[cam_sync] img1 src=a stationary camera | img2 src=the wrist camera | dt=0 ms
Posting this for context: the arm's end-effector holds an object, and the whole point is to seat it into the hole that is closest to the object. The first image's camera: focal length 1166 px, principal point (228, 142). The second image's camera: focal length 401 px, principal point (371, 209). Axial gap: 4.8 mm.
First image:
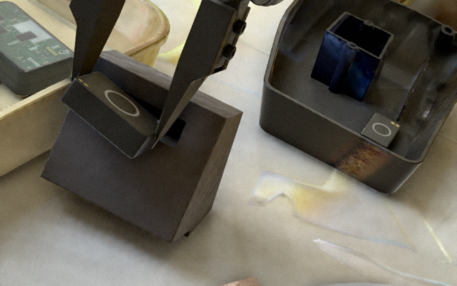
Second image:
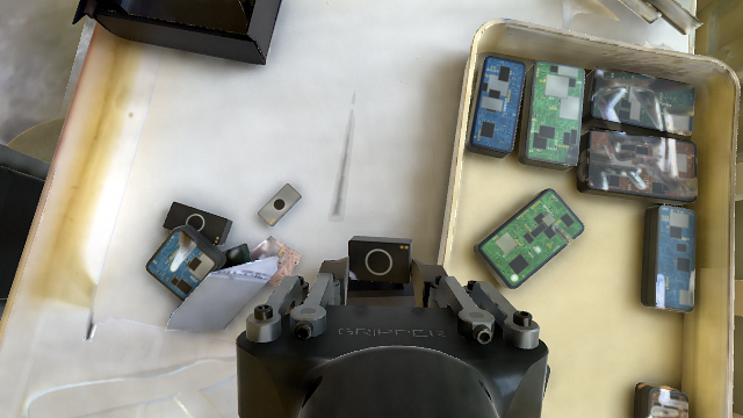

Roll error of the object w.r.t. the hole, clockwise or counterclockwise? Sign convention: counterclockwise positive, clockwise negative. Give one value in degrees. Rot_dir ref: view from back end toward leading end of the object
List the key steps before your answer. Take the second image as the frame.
Across its leading end, its midline runs from (350, 276) to (410, 281)
Matched to the hole, that would run from (349, 278) to (410, 278)
So it's rolled about 13° clockwise
Answer: -13
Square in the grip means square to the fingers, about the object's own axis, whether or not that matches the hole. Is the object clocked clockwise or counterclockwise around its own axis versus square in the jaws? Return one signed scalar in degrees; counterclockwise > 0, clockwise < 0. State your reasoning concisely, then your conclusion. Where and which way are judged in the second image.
Across its leading end, its midline runs from (350, 276) to (410, 281)
Square in the fingers, that would run from (349, 278) to (410, 278)
So it's rolled about 13° clockwise
Answer: -13
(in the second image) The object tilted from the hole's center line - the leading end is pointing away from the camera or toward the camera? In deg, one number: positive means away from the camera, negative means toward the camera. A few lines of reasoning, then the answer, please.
Leading end at (380, 278)
20 mm back along its center line: (380, 245)
If it were straight, that would be at (379, 246)
The difference has a component of 1.0 px away from the camera
At about 0.63 px/mm, that's 1.0 / 0.63 = 1.6 mm
Its back end leans asin(1.6 / 20) = 5° that way, so its leading end points toward the camera
Answer: -5
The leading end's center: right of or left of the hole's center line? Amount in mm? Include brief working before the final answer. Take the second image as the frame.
Leading end at (380, 278), hole at (372, 285)
Gap along the axis ≈ 4.8 mm
Pushed straight in, it lands at (380, 286)
Its miss has a component of 8.3 px right
Scale that way ≈ 1.69 px/mm
Offset = 8.3 / 1.69 = 4.9 mm
Answer: right, 4.9 mm
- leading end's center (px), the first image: (125, 109)
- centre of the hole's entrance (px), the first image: (139, 115)
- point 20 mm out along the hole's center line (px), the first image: (124, 119)
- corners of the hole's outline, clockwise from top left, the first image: (105, 81), (186, 121), (174, 148), (94, 108)
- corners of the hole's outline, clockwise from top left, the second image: (341, 282), (402, 280), (404, 289), (340, 291)
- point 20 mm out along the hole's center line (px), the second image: (371, 254)
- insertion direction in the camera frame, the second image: [0.03, 0.96, 0.27]
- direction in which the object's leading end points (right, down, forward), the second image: [0.00, 0.98, 0.20]
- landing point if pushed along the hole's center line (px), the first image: (129, 108)
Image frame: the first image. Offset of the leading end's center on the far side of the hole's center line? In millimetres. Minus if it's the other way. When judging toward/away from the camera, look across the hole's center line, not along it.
3.3
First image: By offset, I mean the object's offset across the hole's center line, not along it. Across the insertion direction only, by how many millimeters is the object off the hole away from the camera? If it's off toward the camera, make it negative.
+3.3 mm
